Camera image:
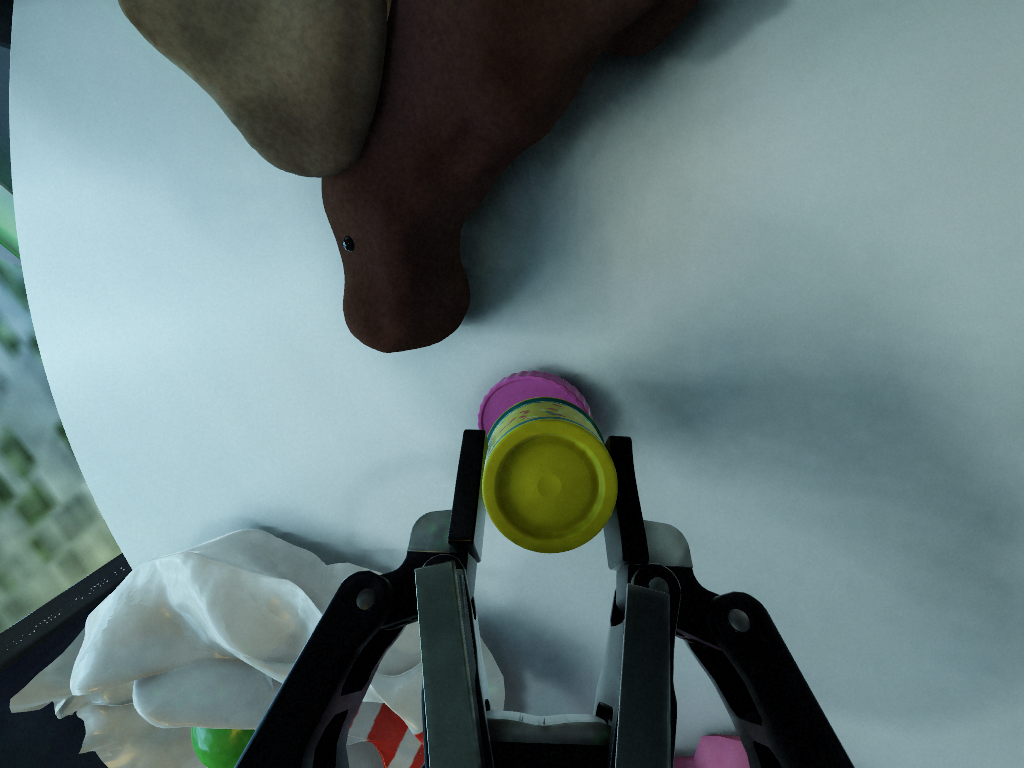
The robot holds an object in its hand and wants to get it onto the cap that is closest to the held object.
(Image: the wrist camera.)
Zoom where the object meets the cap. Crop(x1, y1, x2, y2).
crop(470, 320, 740, 590)
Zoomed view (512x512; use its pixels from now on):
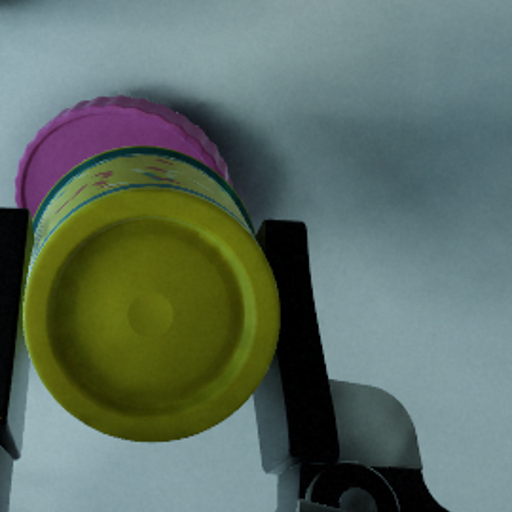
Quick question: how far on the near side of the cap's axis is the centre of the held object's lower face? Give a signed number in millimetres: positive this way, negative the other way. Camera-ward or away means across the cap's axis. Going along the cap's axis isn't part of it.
+5.0
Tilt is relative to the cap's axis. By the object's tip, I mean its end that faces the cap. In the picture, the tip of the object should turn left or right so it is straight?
right
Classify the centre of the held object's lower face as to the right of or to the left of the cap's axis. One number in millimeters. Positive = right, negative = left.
+8.8
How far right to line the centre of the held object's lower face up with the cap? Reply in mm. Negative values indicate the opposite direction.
-8.8
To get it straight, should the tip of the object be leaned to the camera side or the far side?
Lean it 27° to the camera side.
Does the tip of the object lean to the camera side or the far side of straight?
It leans to the far side, by 27°.
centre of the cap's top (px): [119, 205]
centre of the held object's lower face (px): [140, 257]
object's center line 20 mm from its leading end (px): [143, 277]
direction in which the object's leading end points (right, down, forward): [0.05, 0.00, 1.00]
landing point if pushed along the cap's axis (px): [160, 204]
